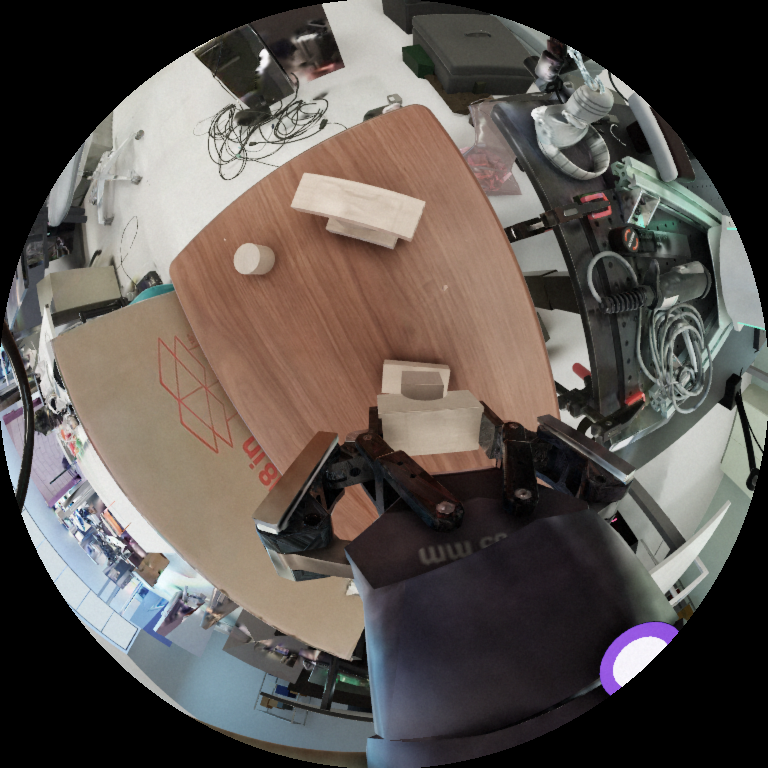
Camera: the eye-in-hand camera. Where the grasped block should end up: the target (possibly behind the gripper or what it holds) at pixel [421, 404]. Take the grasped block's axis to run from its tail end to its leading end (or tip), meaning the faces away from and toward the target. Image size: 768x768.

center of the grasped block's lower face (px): (423, 412)
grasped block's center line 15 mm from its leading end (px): (428, 422)
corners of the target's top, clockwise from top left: (400, 383), (444, 384), (441, 424), (399, 423)
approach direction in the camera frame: [0.08, -0.35, 0.93]
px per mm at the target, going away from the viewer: 1.3
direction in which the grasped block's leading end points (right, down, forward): [-0.04, -0.31, 0.95]
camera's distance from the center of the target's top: 18.2 cm
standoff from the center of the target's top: 5.8 mm
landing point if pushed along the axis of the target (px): (423, 408)

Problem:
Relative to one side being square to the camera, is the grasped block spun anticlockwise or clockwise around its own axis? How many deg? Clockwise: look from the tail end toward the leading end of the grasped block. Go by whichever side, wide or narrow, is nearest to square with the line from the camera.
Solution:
22° clockwise

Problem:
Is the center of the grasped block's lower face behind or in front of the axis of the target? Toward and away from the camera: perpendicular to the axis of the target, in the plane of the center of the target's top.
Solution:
behind

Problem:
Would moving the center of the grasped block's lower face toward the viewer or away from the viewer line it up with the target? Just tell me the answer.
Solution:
toward

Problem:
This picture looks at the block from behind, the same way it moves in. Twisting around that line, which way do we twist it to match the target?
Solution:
Clockwise.

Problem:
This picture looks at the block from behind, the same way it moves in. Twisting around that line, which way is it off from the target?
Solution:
Counterclockwise.

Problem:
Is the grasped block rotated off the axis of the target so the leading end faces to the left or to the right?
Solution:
left

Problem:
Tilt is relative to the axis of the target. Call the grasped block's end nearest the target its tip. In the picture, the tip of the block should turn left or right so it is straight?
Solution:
right
